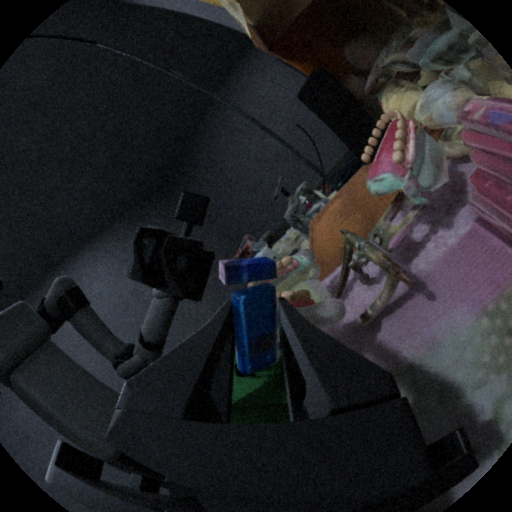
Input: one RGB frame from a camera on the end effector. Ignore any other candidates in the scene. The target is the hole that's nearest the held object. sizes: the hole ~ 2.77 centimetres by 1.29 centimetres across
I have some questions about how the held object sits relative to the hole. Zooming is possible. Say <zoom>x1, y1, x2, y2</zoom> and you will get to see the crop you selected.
<zoom>180, 190, 380, 390</zoom>
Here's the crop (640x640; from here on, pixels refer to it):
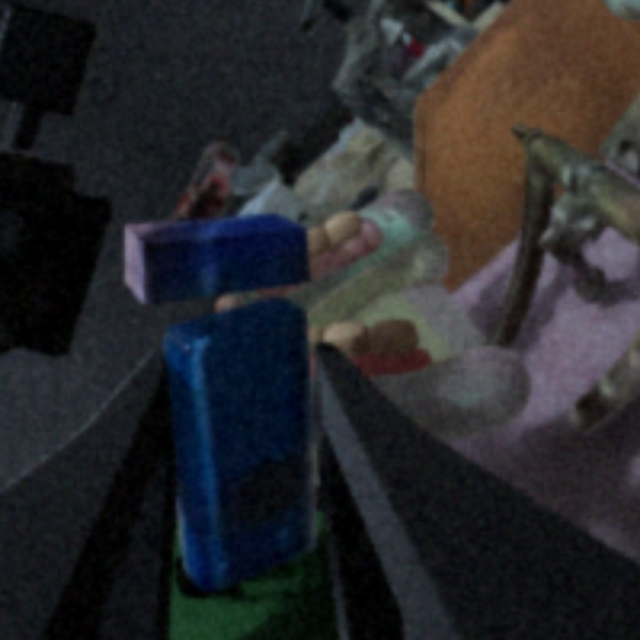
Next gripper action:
Twist the held object 24° clockwise, as seen from its tail end. Then slide it straight in.
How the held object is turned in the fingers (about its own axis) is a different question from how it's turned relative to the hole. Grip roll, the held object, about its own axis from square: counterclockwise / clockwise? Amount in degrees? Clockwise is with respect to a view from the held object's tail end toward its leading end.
31° counterclockwise
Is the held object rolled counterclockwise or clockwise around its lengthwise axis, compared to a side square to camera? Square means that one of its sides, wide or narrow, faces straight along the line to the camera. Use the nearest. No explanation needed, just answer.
counterclockwise
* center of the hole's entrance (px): (248,570)
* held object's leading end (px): (249,563)
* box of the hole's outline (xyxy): [175, 544, 322, 598]
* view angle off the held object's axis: 47°
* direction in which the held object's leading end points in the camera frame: [-0.03, 0.97, 0.25]
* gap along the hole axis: 2.2 mm
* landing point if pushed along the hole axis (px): (249,571)
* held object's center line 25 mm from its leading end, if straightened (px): (255,460)
